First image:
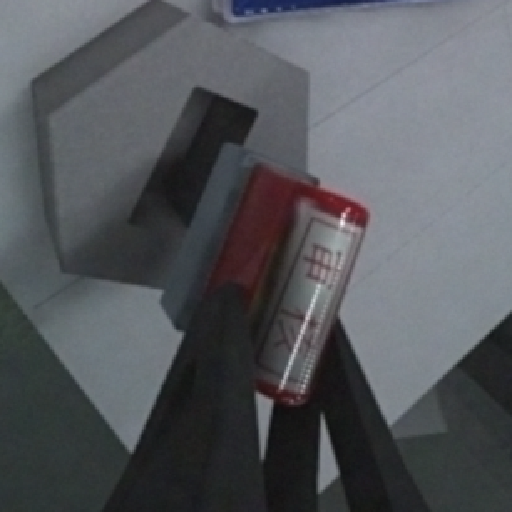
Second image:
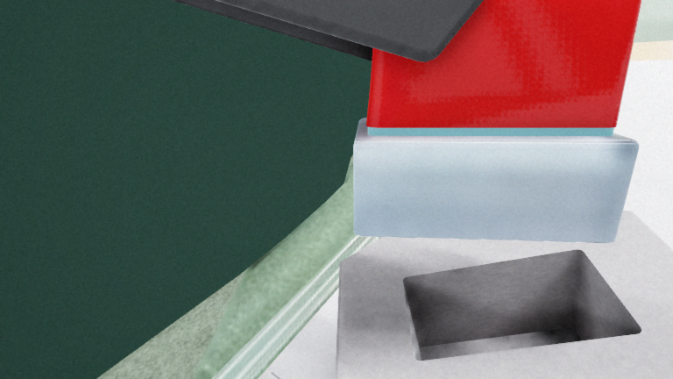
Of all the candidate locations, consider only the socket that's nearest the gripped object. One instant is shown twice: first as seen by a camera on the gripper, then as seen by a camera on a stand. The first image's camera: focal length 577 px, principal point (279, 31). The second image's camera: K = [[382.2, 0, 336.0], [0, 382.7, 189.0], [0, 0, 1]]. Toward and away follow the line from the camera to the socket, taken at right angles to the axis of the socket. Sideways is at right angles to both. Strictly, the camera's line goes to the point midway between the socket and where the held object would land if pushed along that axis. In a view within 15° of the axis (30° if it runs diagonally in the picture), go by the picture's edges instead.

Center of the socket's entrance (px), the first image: (195, 165)
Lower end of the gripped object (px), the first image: (229, 233)
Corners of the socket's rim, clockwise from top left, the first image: (195, 84), (260, 111), (196, 240), (125, 223)
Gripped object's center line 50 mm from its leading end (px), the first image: (311, 292)
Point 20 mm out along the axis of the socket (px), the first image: (221, 193)
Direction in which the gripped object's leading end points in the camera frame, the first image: [-0.40, 0.09, 0.91]
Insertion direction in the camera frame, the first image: [-0.49, -0.21, 0.85]
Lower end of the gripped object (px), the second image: (466, 213)
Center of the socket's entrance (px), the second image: (504, 300)
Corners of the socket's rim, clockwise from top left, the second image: (402, 277), (581, 248), (644, 333), (414, 361)
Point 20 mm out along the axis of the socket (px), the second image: (501, 239)
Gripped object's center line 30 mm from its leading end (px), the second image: (483, 58)
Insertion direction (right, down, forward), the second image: [0.26, 0.82, 0.51]
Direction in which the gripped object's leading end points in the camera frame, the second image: [0.02, 0.94, 0.34]
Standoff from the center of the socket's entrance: 30 mm
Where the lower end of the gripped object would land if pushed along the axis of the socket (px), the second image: (477, 310)
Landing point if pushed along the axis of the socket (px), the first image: (190, 186)

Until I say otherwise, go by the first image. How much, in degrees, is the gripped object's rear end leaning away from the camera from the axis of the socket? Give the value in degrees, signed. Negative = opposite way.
-17

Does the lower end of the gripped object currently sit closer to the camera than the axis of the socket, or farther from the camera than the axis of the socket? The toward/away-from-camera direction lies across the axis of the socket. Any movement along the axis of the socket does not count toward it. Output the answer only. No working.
Farther

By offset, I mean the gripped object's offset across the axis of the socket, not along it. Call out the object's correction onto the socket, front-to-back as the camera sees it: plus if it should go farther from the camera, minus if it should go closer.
-5 mm

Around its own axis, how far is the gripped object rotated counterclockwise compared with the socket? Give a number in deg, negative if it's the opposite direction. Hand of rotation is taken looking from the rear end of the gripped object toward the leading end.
-2

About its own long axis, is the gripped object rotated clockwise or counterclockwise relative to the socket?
Clockwise

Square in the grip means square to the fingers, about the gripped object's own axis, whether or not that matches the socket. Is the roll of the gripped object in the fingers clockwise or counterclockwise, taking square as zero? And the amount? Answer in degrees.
0 degrees

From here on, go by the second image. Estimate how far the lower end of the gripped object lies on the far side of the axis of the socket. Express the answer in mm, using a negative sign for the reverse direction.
-3

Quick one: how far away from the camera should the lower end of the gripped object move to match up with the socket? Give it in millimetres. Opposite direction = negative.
3
